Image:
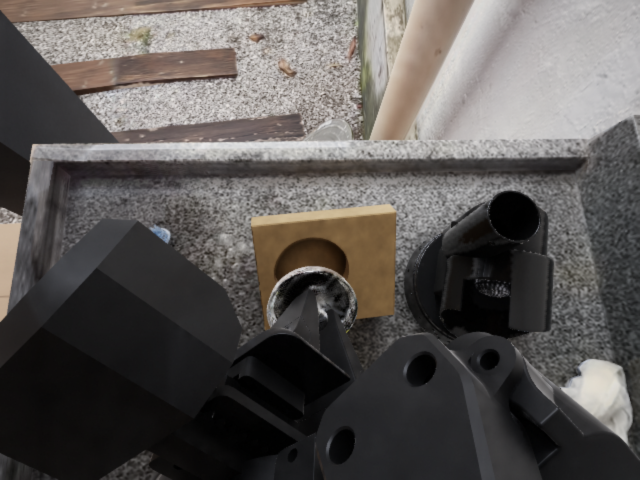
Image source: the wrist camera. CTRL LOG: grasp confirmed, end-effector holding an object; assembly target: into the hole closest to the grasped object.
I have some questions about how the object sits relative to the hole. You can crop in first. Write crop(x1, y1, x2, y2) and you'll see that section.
crop(210, 200, 380, 370)
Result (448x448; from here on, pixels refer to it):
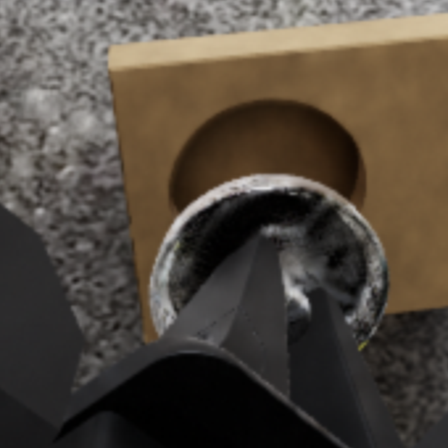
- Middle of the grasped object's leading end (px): (266, 271)
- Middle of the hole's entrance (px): (268, 190)
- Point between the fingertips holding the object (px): (271, 276)
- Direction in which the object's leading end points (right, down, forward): [-0.13, -0.39, 0.91]
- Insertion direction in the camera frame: [-0.13, -0.38, 0.91]
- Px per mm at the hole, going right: 4.3
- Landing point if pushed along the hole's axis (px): (245, 168)
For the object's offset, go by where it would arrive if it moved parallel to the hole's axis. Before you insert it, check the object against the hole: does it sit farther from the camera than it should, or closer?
Closer
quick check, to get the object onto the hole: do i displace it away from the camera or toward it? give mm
away from the camera, 6.9 mm
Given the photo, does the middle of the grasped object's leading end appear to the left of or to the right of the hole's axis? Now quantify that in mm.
Left, 4.1 mm
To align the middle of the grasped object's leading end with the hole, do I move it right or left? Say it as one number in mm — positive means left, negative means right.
-4.1
